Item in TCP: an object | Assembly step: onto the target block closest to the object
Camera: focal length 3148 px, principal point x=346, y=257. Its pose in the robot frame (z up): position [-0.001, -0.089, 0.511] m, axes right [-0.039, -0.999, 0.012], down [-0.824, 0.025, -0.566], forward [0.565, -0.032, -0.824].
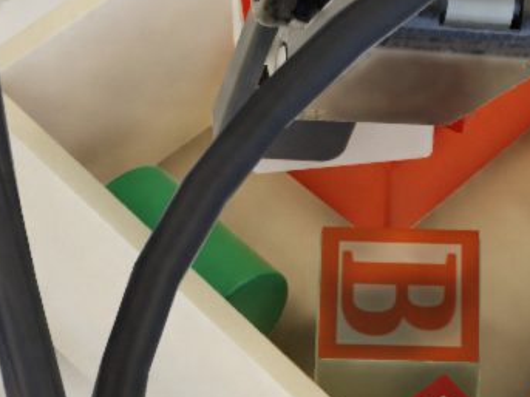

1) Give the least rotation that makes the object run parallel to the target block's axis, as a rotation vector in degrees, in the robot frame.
[0, 1, 0]

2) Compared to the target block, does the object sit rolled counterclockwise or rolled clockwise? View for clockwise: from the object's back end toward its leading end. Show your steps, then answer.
Across its leading end, its midline runs from x=241, y=104 to x=421, y=88
Matched to the target block, that would run from x=241, y=94 to x=422, y=98
So it's rolled about 8° counterclockwise
=> counterclockwise

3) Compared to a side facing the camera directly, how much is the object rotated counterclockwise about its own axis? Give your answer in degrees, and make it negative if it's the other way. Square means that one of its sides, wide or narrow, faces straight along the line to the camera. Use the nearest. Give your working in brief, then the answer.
Across its leading end, its midline runs from x=241, y=104 to x=421, y=88
Square to the camera, that would run from x=241, y=96 to x=422, y=96
So it's rolled about 7° counterclockwise
=> 7

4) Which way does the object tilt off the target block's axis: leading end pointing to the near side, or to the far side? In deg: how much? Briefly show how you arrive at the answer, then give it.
If it were straight, the object would be seen about 37° from end-on
It's seen about 36° from end-on
Its back end leans 37 - 36 = 1° to the near side, so its leading end points to the far side
=> far side, 1°

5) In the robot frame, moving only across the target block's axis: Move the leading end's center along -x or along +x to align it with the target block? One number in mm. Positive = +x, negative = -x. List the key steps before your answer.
Move right ≈ 12.9 mm, along [-0.07, -1.00, 0.00]
Move to the far side ≈ -3.0 mm, along [1.00, -0.07, 0.00]
x: 12.9 × -0.07 + -3.0 × 1.0 = -3.9 mm
=> -3.9

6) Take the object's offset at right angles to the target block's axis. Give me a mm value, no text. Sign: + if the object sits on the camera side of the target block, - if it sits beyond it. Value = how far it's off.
-3.0

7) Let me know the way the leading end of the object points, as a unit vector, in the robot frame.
[0.02, -0.01, -1.00]

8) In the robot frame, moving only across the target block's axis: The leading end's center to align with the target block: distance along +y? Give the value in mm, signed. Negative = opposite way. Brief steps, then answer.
Move right ≈ 12.9 mm, along [-0.07, -1.00, 0.00]
Move to the far side ≈ -3.0 mm, along [1.00, -0.07, 0.00]
y: 12.9 × -1.0 + -3.0 × -0.07 = -12.7 mm
=> -12.7

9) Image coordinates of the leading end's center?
x=331, y=96

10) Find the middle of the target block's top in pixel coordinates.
x=399, y=293

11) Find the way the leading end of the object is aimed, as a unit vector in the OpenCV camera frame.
[0.00, 0.55, 0.84]

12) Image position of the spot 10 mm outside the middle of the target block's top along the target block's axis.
x=400, y=262

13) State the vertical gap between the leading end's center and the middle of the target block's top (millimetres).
54.5 mm

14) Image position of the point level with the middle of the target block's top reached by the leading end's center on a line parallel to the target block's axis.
x=329, y=277
